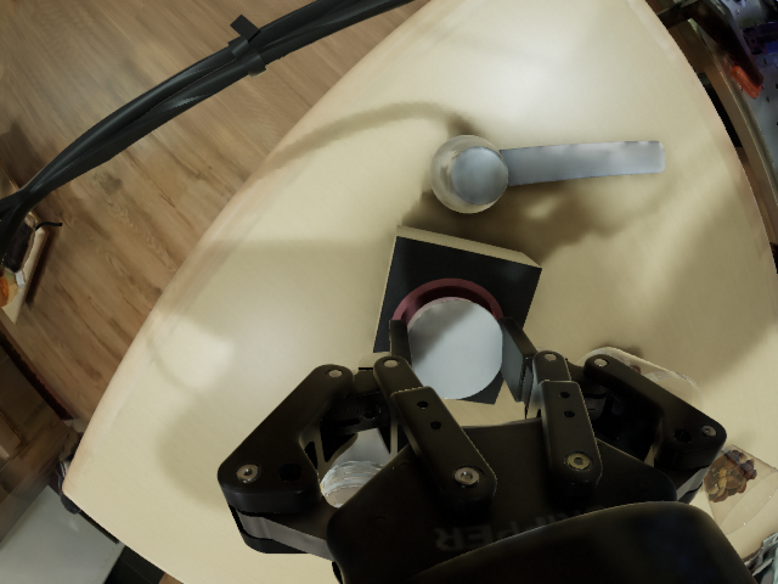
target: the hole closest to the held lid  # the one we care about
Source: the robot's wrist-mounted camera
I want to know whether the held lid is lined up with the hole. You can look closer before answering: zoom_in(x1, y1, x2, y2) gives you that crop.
zoom_in(340, 270, 520, 450)
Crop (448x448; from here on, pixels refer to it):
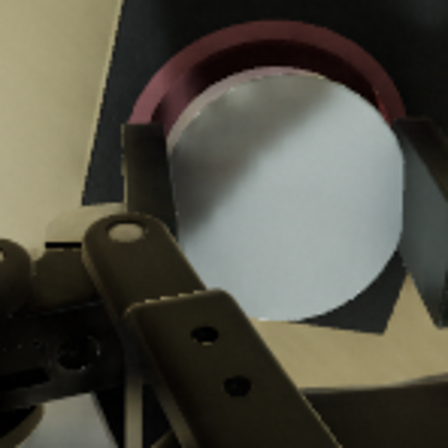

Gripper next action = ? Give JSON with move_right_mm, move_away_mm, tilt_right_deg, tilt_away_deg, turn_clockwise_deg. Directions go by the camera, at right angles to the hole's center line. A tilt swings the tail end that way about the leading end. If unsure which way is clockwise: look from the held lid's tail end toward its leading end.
{"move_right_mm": 0.2, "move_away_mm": -0.5, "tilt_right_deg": -5, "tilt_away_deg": 15, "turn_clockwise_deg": 0}
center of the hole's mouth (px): (268, 159)
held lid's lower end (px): (273, 183)
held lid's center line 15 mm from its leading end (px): (286, 199)
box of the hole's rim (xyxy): [142, 39, 391, 266]
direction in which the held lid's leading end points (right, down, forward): [0.01, -0.05, 1.00]
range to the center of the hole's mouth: 18.8 cm
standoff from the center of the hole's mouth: 9 mm
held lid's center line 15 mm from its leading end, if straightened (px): (284, 222)
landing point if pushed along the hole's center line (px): (268, 162)
